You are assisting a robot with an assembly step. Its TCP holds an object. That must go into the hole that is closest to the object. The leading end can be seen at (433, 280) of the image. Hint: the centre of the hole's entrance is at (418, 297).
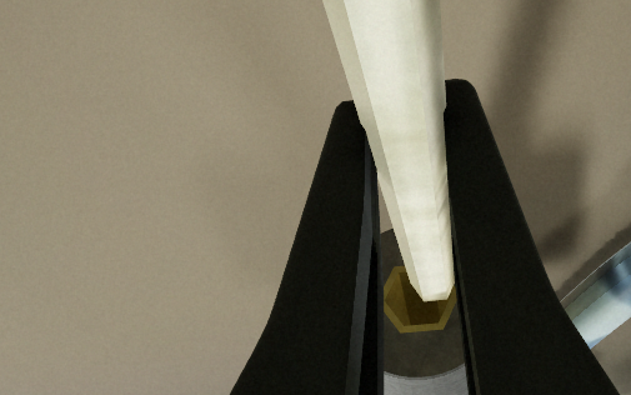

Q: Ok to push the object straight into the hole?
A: Not yet. Tilt the object's back end 16° to the far side, pivoting on its leading end. Move the object 3.7 mm left and 2.1 mm to the near side. Then guide it straight in.

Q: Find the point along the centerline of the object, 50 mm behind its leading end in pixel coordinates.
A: (425, 229)

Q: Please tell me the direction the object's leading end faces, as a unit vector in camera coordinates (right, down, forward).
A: [0.05, 0.32, 0.95]

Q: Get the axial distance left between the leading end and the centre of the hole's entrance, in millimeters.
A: 2.4 mm

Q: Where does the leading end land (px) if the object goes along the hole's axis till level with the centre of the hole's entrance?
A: (434, 284)
